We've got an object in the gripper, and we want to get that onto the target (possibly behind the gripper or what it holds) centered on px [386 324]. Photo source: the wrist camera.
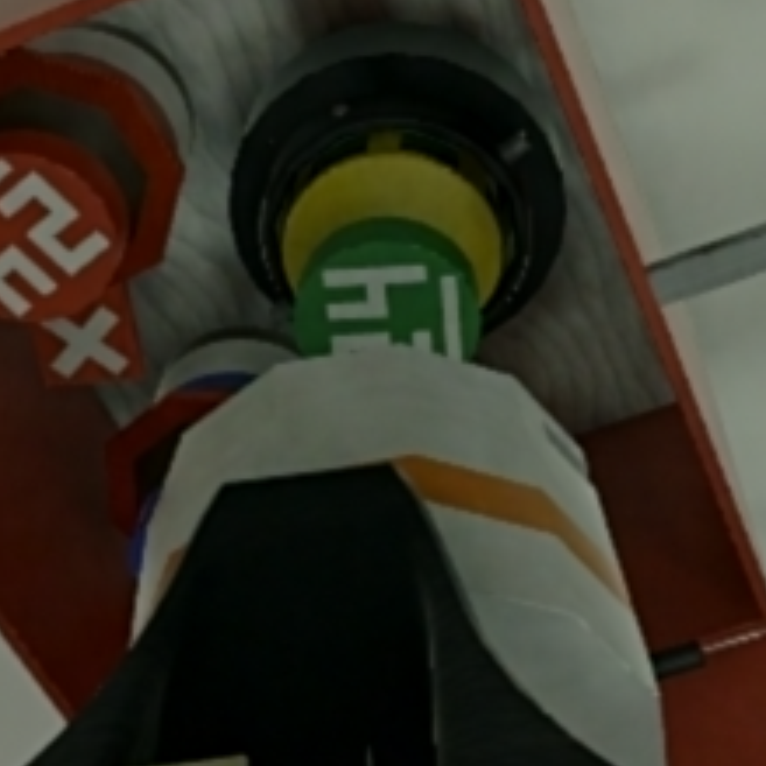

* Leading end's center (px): x=375, y=533
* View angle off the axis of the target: 31°
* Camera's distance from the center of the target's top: 24.6 cm
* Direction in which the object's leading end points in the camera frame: [-0.12, -0.46, 0.88]
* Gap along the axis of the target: 51.8 mm
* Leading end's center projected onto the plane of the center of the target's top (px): x=388, y=344
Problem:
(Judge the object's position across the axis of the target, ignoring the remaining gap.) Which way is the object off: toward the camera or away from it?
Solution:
Away from the camera, 4.1 mm.
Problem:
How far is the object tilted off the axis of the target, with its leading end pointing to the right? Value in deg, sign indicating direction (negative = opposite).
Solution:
-6
